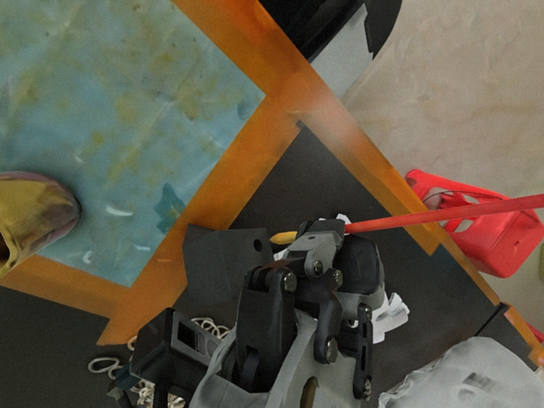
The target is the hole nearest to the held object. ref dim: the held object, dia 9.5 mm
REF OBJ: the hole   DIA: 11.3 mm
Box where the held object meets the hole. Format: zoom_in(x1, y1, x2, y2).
zoom_in(220, 190, 320, 290)
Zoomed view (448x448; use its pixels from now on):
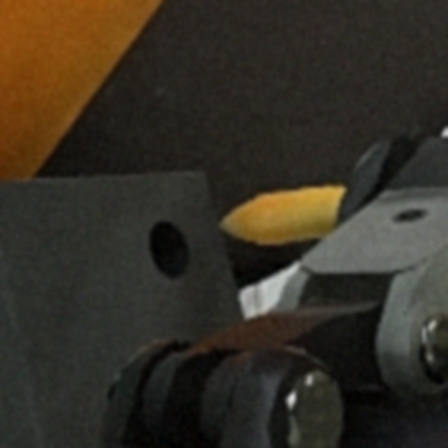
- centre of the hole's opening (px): (169, 249)
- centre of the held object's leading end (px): (219, 226)
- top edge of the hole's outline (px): (159, 221)
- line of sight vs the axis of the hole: 51°
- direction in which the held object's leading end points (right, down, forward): [-0.79, 0.21, 0.57]
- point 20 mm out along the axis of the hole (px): (251, 218)
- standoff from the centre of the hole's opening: 5.9 mm
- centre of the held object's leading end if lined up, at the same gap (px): (192, 241)
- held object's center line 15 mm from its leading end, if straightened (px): (280, 202)
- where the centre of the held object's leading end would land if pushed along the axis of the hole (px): (197, 234)
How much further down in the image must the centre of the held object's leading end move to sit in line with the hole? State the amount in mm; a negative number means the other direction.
0.8
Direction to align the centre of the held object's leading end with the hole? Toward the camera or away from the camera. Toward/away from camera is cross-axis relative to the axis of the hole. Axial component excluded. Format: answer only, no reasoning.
toward
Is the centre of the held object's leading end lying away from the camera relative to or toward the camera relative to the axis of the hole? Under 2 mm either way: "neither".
away
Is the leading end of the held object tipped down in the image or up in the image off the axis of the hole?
up
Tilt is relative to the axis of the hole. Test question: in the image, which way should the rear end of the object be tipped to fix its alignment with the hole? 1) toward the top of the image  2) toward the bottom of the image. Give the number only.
1
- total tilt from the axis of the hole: 10°
